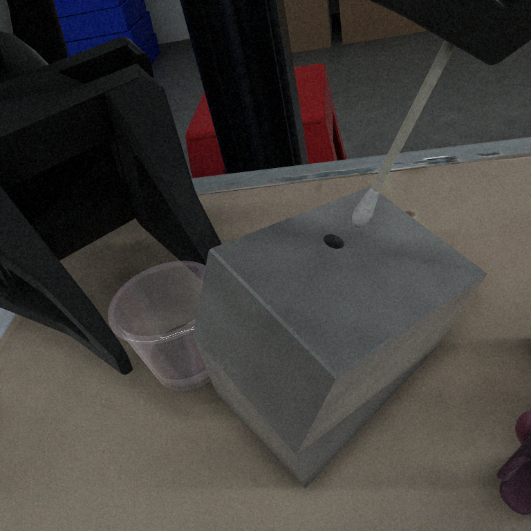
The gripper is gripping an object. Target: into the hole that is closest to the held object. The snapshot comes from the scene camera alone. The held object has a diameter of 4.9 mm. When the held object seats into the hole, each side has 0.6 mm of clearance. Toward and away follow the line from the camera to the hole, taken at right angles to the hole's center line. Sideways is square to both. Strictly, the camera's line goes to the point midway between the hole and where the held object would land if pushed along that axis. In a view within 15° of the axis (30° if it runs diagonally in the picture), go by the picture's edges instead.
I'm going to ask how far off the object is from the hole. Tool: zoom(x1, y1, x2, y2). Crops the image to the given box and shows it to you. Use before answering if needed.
zoom(260, 150, 400, 290)
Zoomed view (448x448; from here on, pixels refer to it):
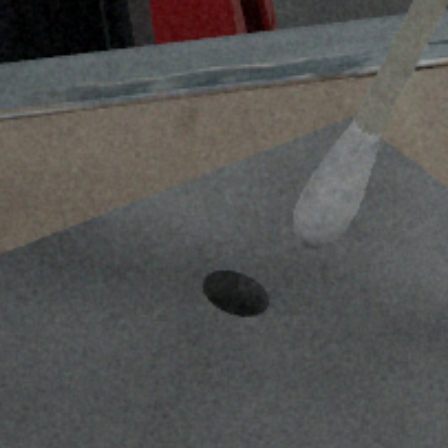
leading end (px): (307, 244)
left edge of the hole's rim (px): (203, 280)
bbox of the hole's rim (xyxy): [202, 270, 268, 316]
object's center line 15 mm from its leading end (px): (373, 114)
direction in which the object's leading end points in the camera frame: [-0.23, 0.64, 0.73]
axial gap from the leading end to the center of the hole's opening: 6 mm
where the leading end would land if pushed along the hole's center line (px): (286, 295)
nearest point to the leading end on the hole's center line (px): (256, 241)
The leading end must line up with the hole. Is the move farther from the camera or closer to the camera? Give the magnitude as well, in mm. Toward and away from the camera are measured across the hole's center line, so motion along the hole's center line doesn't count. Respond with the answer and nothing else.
2 mm closer
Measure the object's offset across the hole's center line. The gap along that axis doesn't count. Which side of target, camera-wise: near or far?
Far.
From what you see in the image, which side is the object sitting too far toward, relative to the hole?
The right
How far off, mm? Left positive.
-4 mm
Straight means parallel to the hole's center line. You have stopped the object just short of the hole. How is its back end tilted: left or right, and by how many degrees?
Right, 3.1°
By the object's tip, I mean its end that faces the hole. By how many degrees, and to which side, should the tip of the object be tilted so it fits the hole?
3.1° to the right
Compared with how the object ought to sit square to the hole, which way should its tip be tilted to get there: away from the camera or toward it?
Toward it
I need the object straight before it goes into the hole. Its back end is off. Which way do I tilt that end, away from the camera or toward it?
Away from the camera.
